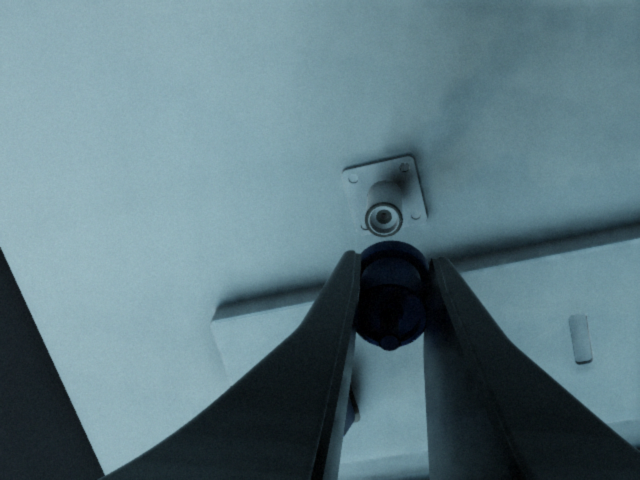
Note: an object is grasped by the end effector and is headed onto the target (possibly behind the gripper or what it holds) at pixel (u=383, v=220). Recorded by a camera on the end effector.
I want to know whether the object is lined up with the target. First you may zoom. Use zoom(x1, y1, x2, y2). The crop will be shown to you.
zoom(270, 140, 520, 390)
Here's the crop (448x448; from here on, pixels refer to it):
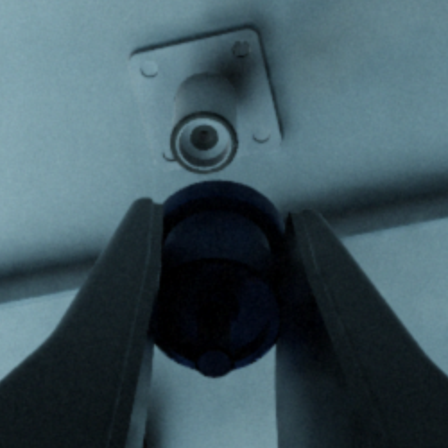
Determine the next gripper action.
Swing the object's back end 5.7 deg nearer to the camera, pivoting on its leading end. Move the object 1.9 mm to the left. Then slide it straight on.
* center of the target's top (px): [203, 144]
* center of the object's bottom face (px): [217, 236]
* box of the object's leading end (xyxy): [148, 177, 286, 293]
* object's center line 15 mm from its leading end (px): [215, 318]
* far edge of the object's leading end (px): [215, 293]
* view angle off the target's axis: 22.1 deg
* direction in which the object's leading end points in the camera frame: [0.09, -0.49, 0.87]
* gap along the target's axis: 26.1 mm
